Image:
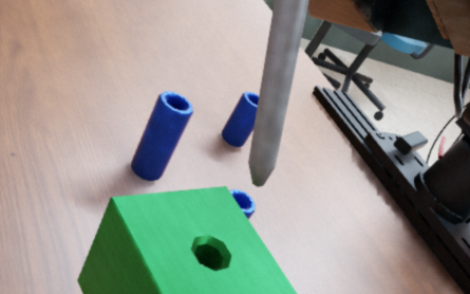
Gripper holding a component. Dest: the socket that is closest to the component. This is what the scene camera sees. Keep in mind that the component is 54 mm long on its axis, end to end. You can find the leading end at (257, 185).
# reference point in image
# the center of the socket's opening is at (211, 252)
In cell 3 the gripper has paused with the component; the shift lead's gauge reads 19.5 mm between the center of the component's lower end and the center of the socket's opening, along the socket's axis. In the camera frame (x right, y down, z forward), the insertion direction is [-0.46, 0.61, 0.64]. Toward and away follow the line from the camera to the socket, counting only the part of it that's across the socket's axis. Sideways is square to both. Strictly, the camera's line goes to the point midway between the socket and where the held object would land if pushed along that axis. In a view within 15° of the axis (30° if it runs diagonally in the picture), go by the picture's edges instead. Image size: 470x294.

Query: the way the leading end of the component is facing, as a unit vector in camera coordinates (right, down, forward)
[-0.15, 0.83, 0.54]
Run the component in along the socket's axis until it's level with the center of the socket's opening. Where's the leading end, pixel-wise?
(207, 256)
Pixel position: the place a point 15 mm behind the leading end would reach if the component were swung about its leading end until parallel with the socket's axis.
(310, 110)
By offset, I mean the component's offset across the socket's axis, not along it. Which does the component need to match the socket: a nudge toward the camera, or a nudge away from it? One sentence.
It needs a nudge away from the camera.
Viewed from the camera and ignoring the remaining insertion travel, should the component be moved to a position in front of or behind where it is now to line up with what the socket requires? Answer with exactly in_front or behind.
behind
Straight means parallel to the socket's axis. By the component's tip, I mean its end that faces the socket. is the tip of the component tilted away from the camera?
no
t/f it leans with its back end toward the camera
false
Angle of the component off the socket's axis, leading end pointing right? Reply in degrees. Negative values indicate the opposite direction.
22.2
